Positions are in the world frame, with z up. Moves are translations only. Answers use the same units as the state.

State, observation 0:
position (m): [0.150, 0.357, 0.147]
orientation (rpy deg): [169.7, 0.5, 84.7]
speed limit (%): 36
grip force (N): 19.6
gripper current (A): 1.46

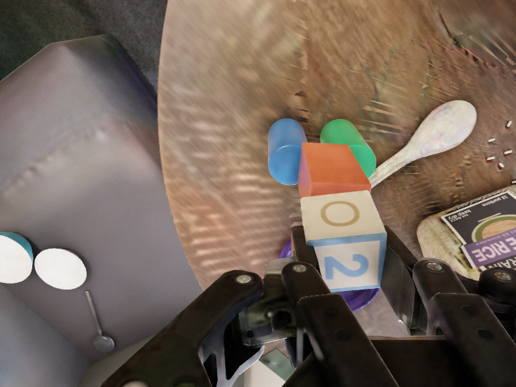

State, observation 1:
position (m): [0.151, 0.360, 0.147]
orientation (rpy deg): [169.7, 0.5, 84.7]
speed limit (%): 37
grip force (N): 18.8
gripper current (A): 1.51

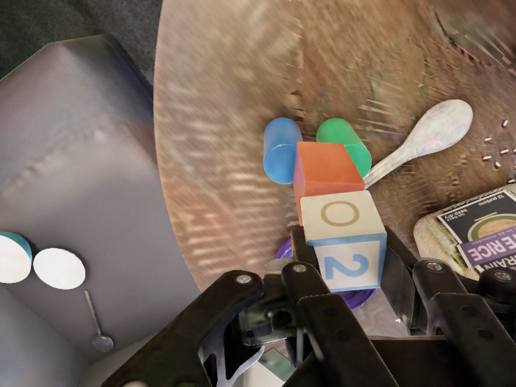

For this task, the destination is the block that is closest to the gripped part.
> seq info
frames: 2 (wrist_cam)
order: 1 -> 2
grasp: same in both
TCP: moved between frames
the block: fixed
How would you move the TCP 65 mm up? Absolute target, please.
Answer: [0.151, 0.360, 0.212]
